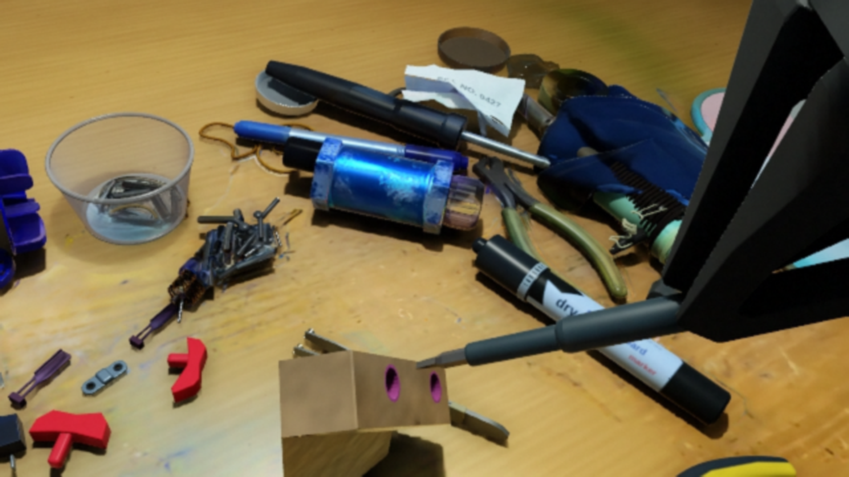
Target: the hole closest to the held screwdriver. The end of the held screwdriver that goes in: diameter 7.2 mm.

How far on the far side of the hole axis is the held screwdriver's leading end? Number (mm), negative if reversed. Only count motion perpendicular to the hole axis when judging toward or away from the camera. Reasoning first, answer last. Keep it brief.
Leading end at (416, 365), hole at (392, 383)
Gap along the axis ≈ 7.3 mm
Pushed straight in, it lands at (394, 368)
Its miss has a component of 4.2 px further from the camera
Scale that way ≈ 1.3 px/mm
Offset = 4.2 / 1.3 = 3.2 mm
Answer: +3.2

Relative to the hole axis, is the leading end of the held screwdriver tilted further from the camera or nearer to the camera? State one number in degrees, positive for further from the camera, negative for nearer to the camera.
+3

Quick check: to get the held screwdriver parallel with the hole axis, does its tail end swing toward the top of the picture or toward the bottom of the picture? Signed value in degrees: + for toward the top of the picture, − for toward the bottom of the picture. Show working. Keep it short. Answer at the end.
Leading end at (416, 365)
50 mm back along its center line: (574, 333)
If it were straight, that would be at (578, 342)
The difference has a component of 9.2 px toward the top of the picture
At about 3.59 px/mm, that's 9.2 / 3.59 = 2.6 mm
Its tail end leans asin(2.6 / 50) = 3° that way, so its leading end points toward the bottom of the picture
Answer: -3

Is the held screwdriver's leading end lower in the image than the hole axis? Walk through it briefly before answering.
Leading end at (416, 365), hole at (392, 383)
Gap along the axis ≈ 7.3 mm
Pushed straight in, it lands at (394, 368)
Its miss has a component of 13.9 px toward the top of the picture
Scale that way ≈ 3.29 px/mm
Offset = 13.9 / 3.29 = 4.2 mm
Answer: no

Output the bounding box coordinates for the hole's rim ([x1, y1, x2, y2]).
[385, 367, 398, 399]

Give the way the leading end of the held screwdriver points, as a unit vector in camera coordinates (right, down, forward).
[-0.90, 0.25, 0.37]
